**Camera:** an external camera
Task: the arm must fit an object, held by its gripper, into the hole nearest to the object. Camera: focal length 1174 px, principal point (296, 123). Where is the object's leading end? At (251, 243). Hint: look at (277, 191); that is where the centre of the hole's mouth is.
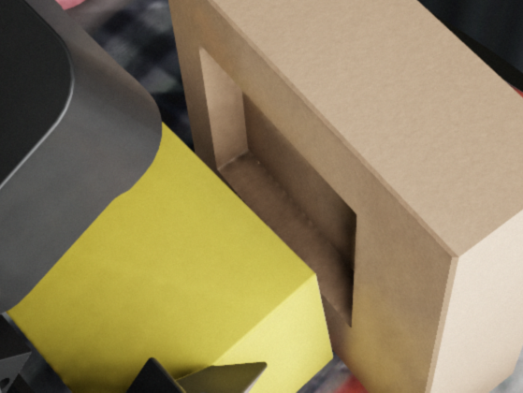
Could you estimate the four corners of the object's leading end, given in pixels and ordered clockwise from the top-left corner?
(160, 118), (317, 274), (334, 357), (200, 219)

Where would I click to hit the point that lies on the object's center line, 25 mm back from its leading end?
(178, 306)

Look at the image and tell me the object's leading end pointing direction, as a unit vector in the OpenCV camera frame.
[0.74, -0.62, 0.27]

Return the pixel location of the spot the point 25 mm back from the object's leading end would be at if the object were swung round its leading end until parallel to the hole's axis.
(173, 297)

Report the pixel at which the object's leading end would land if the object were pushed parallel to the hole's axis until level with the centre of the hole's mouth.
(274, 227)

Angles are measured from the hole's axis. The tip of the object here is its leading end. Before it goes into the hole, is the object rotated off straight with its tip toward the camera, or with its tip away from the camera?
It's rotated with its tip toward the camera.

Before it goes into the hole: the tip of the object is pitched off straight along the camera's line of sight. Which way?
Toward the lens

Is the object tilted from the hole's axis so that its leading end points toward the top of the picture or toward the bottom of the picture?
Up

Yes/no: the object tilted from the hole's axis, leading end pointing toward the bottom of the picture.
No

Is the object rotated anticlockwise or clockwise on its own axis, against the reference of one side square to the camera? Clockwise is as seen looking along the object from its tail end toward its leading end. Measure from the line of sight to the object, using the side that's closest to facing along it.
Anticlockwise

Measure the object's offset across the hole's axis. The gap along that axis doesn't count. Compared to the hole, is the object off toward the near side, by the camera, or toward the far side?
Toward the far side, 21.5 mm.
